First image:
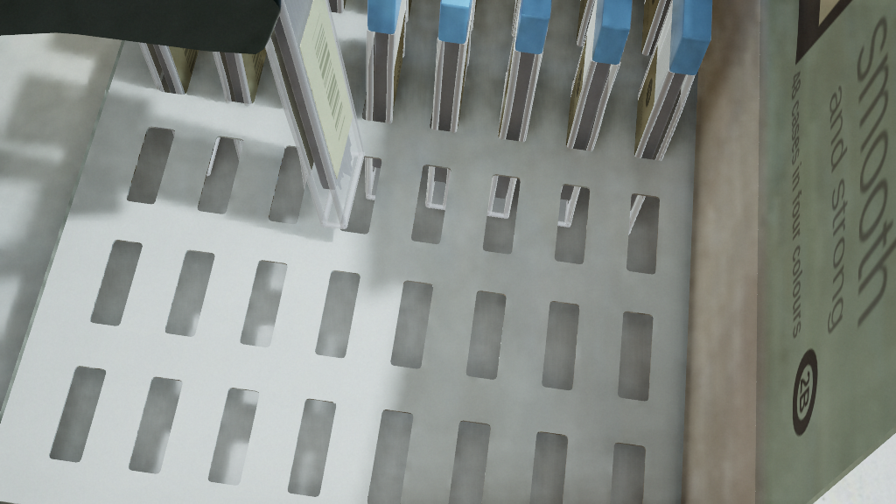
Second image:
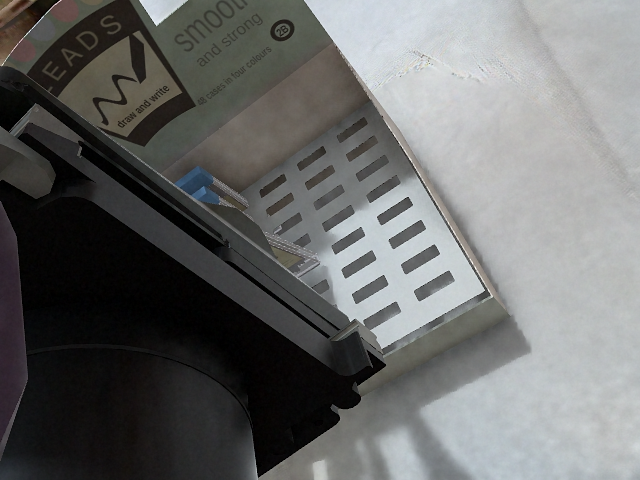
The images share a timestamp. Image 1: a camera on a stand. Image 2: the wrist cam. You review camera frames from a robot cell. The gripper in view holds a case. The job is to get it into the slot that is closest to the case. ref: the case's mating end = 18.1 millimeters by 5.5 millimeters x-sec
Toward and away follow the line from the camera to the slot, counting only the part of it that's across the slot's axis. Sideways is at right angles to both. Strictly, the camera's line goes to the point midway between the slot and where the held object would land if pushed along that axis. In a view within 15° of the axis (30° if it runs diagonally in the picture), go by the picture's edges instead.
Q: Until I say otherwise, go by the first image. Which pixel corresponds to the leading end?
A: (343, 190)

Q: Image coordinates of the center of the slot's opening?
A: (361, 193)

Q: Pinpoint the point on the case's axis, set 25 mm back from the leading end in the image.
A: (321, 110)

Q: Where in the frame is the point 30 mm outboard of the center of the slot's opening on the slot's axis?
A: (357, 108)

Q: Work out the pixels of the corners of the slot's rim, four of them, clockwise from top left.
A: (353, 154), (383, 158), (368, 235), (338, 231)

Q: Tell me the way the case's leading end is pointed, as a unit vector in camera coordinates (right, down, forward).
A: [0.08, 0.51, 0.86]

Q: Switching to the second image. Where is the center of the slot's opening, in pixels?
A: (304, 269)

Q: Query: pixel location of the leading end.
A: (304, 267)

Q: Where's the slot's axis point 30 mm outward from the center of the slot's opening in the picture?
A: (268, 247)

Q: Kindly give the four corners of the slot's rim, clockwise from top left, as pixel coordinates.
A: (287, 273), (316, 254), (320, 264), (291, 283)

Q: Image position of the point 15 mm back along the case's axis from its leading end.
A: (287, 261)

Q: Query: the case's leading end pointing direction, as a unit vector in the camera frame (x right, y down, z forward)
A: [0.49, 0.23, 0.84]

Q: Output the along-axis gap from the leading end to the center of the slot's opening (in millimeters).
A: 5.2

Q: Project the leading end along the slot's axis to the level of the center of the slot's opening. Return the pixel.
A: (310, 270)

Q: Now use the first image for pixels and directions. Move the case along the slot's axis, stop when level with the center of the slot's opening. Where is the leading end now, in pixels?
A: (344, 203)

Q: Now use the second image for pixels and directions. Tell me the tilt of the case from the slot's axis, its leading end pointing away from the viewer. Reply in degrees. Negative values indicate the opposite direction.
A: 5

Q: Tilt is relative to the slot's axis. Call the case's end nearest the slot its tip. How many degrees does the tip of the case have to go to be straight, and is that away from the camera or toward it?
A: 5°, toward the camera

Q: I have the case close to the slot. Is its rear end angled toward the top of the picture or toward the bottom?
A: Bottom

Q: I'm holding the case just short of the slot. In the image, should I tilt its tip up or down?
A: Down

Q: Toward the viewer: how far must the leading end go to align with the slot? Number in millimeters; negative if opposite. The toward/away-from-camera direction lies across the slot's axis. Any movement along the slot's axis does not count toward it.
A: -3.8

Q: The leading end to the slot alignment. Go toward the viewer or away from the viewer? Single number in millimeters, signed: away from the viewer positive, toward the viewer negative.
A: 3.8

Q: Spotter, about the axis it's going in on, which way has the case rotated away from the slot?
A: Clockwise

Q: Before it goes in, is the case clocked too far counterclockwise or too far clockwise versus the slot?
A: clockwise

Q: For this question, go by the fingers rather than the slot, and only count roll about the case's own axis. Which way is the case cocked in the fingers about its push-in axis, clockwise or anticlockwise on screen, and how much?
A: clockwise, 7°

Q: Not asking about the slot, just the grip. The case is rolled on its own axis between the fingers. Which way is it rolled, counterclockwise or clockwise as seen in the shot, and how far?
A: Clockwise, 7°
